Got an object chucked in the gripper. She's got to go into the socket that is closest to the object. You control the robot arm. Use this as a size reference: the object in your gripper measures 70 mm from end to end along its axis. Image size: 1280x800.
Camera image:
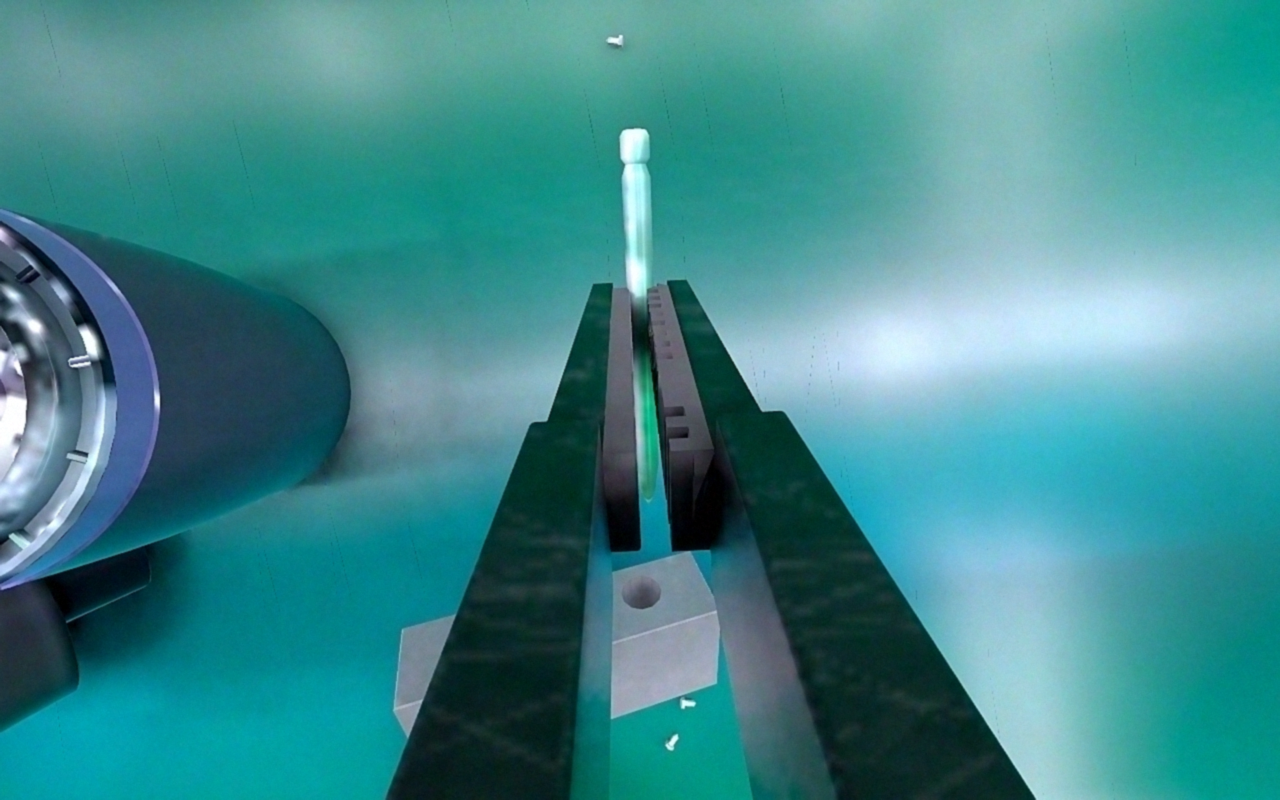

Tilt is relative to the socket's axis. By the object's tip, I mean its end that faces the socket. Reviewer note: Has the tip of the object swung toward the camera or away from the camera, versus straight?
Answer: The tip has swung 10° toward the camera.
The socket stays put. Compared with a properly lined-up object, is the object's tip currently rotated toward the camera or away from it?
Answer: The tip is rotated 10° toward the camera.
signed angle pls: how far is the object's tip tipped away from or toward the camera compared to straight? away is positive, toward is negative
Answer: -10°
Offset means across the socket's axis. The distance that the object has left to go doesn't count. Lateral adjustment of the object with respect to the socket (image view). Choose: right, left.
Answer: Left
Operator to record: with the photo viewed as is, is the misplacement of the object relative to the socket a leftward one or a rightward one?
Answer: Rightward
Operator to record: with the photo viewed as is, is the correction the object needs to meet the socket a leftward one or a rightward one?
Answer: Leftward
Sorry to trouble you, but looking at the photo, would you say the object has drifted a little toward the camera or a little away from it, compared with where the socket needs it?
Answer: toward
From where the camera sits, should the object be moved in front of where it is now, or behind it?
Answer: behind
